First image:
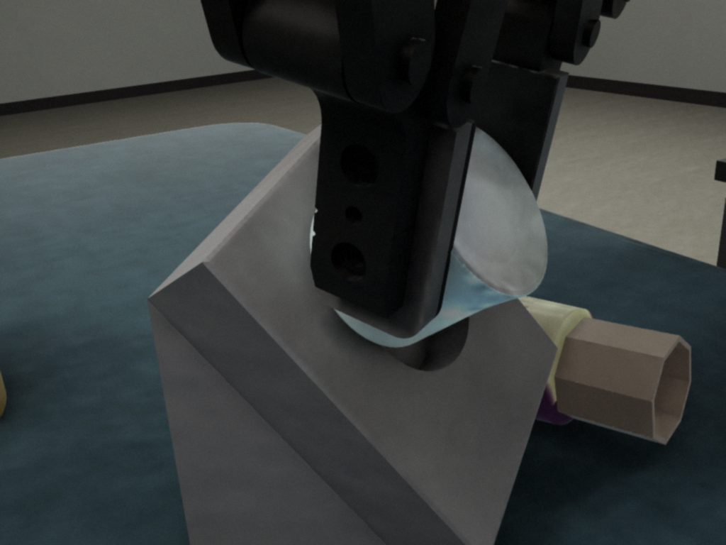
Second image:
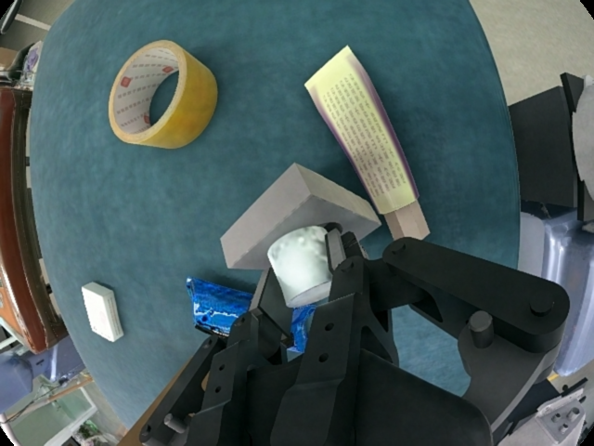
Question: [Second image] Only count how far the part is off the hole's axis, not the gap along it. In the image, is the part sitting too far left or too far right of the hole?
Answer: Left

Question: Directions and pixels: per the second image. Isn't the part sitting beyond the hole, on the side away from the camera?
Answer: No
